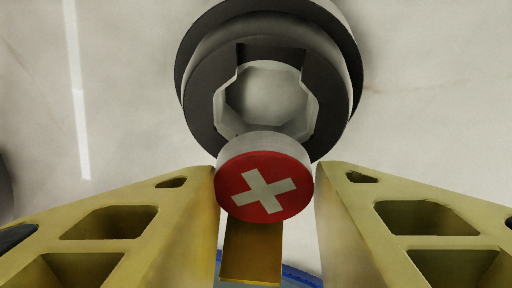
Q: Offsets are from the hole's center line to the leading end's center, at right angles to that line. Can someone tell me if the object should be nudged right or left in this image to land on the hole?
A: It should be nudged left.
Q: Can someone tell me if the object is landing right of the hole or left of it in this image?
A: It's landing right of it.
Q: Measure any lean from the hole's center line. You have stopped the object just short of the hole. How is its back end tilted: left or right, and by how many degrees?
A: Right, 3°
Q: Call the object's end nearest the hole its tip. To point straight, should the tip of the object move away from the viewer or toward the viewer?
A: toward
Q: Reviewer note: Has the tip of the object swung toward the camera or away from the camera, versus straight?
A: The tip has swung 2° away from the camera.
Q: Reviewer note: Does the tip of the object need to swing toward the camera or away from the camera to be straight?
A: The tip needs to swing 2° toward the camera.
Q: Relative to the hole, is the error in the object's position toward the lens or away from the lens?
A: Away from the lens
